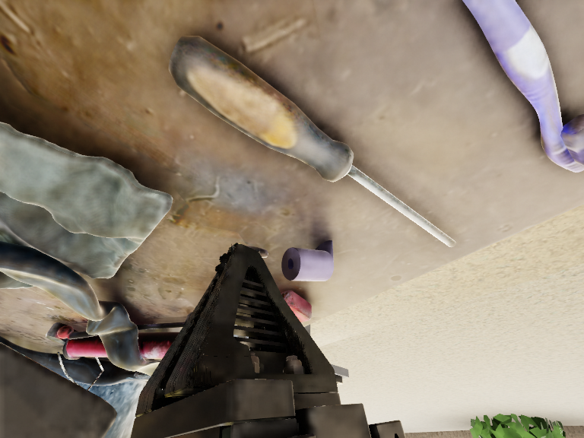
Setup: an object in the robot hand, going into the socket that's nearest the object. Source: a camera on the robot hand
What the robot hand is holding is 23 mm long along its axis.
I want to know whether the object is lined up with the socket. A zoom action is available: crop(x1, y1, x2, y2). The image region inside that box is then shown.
crop(240, 210, 340, 310)
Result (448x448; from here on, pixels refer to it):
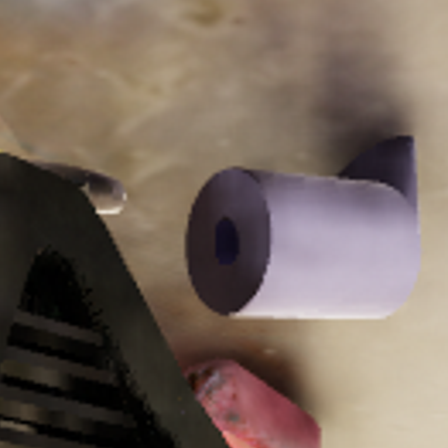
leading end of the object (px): (120, 195)
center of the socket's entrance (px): (226, 240)
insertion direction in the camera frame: [0.80, 0.15, 0.58]
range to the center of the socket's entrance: 17.4 cm
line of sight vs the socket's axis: 54°
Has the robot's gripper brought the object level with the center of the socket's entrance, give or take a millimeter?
no
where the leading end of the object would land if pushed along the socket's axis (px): (223, 203)
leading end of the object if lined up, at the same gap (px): (122, 234)
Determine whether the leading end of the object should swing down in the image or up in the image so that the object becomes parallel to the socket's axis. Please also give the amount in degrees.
0°
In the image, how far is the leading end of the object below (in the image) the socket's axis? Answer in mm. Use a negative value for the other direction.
-5.4
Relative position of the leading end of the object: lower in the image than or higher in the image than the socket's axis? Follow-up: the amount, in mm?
higher, 5.4 mm
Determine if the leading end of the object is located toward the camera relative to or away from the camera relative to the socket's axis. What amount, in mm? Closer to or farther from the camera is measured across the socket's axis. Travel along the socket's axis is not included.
away, 1.5 mm
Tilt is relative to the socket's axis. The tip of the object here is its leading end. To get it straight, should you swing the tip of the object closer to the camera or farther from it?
closer
